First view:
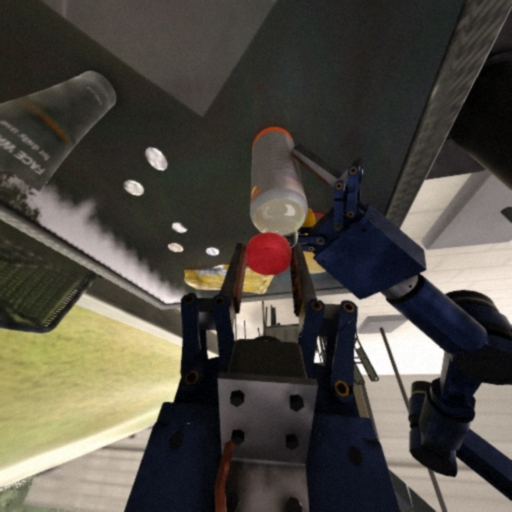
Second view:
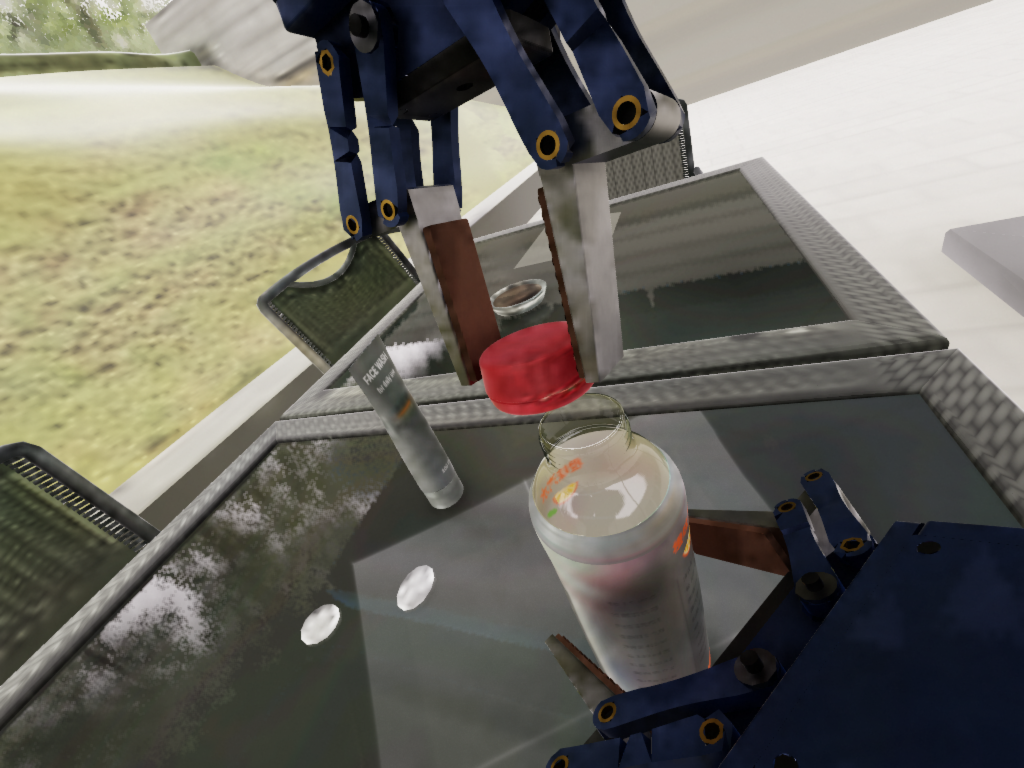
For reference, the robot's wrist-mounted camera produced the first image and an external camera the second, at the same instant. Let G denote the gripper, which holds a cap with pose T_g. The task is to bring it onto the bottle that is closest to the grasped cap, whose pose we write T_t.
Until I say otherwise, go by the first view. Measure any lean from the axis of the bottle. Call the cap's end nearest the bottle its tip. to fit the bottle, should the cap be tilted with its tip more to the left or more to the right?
left

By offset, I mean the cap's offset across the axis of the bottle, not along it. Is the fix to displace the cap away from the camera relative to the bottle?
Yes

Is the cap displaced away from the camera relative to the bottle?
No

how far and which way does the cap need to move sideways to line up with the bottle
11.7 mm right

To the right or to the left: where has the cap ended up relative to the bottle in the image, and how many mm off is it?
To the left, 11.7 mm

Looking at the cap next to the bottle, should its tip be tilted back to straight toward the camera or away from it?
Its tip should be tilted back toward the camera.

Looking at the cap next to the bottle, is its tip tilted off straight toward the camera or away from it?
Its tip is tilted off away from the camera.
